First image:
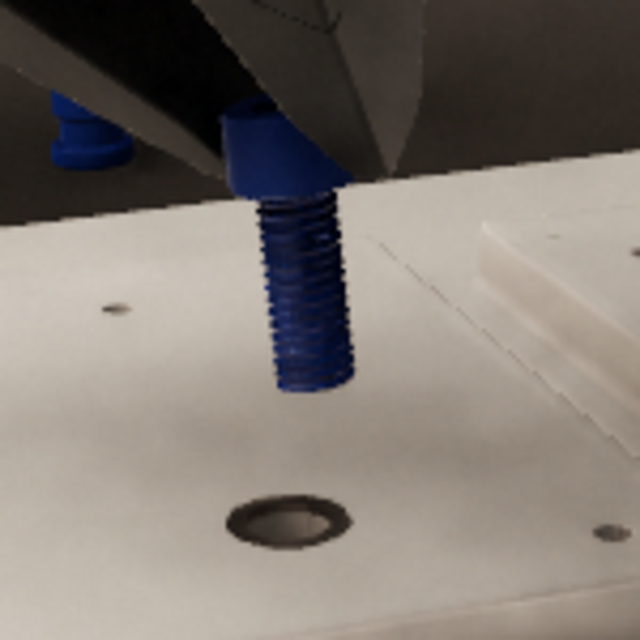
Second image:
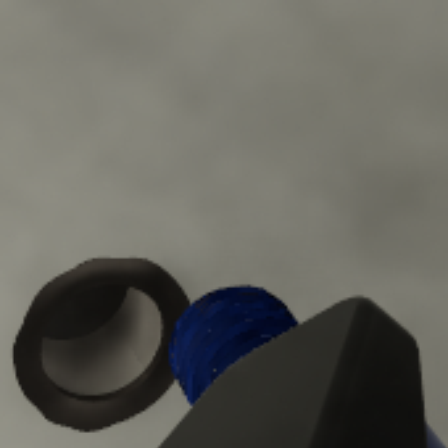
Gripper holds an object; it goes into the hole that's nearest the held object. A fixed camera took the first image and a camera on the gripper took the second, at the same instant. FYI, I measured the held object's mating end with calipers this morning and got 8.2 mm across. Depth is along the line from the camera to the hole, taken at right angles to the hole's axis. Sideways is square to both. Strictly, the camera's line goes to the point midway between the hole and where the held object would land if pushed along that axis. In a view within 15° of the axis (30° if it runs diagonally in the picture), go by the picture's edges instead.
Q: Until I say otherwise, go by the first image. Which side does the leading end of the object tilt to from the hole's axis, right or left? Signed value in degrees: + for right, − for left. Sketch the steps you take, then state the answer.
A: Leading end at (316, 379)
20 mm back along its center line: (294, 186)
If it were straight, that would be at (312, 188)
The difference has a component of 17.4 px left
At about 10.25 px/mm, that's 17.4 / 10.25 = 1.7 mm
Its back end leans asin(1.7 / 20) = 5° that way, so its leading end points right
Answer: +5
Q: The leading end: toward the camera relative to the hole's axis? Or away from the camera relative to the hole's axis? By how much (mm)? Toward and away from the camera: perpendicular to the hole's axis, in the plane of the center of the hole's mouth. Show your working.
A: The first image: leading end at (316, 379), hole at (288, 520)
The second image: leading end at (231, 342), hole at (104, 343)
Let g be the gap along the axis, d the offset away from the first image's camera, and s the offset to the right in the first image
s ≈ 3.1 mm
In the first image it looks 14.2 mm out along the axis: 0.91 g + 0.41 d = 14.2
In the second image it looks 4.0 mm out along the axis: 0.52 g - 0.63 d + 0.58 s = 4.0
Solving: g = 12.5 mm, d = 6.8 mm
Answer: Away, 6.8 mm
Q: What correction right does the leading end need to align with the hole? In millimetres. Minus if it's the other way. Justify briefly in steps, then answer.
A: Leading end at (316, 379), hole at (288, 520)
Gap along the axis ≈ 12.5 mm
Pushed straight in, it lands at (318, 493)
Its miss has a component of 31.0 px right
Scale that way ≈ 9.89 px/mm
Offset = 31.0 / 9.89 = 3.1 mm
Answer: -3.1
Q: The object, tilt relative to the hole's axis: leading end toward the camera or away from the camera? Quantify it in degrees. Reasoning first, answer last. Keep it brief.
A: If it were straight, the object would be seen about 69° from end-on
It's seen about 72° from end-on
Its back end leans 72 - 69 = 3° away from the camera, so its leading end points toward the camera
Answer: Toward, 3°
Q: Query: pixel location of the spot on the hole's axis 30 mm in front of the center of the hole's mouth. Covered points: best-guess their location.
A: (280, 234)
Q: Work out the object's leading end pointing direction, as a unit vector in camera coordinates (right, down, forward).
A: [0.13, 0.94, 0.32]
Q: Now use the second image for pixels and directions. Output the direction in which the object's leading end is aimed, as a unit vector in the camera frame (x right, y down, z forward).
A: [-0.31, -0.19, 0.93]
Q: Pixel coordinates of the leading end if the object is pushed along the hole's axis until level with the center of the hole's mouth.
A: (174, 260)
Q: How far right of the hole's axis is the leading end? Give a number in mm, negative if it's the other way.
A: +7.0
